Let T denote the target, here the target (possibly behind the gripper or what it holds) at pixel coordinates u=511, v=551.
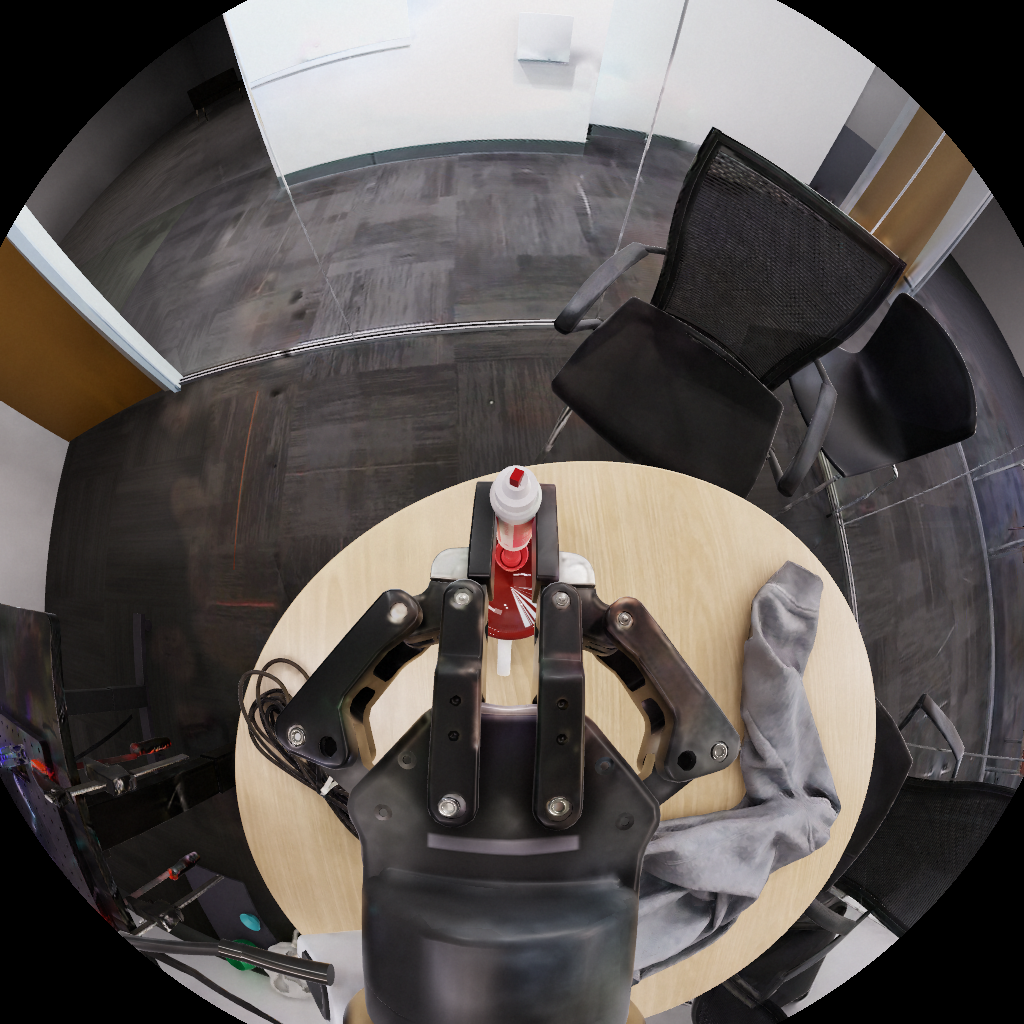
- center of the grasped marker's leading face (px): [513, 534]
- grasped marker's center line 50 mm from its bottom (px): [514, 517]
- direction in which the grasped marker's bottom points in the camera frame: [0.00, 0.20, 0.98]
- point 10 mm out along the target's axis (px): [512, 548]
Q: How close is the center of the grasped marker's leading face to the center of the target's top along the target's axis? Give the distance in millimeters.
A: Can't tell exactly when looking along the axis: roughly 0 to 12 mm. A side view would settle it.
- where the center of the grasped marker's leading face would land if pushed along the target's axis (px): [513, 535]
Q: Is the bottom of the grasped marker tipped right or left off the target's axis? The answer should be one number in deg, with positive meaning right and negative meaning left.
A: 1
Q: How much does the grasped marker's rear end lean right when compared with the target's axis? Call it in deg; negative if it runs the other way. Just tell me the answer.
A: -1
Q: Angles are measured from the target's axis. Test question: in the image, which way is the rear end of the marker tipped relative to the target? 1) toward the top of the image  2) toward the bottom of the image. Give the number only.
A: 2
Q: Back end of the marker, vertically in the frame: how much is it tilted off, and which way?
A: 4°, down
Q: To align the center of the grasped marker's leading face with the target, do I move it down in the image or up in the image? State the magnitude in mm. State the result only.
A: down, 9.1 mm
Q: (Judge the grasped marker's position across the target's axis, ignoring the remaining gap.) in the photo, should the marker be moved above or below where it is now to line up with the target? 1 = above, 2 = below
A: 2
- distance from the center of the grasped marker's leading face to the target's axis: 9.1 mm
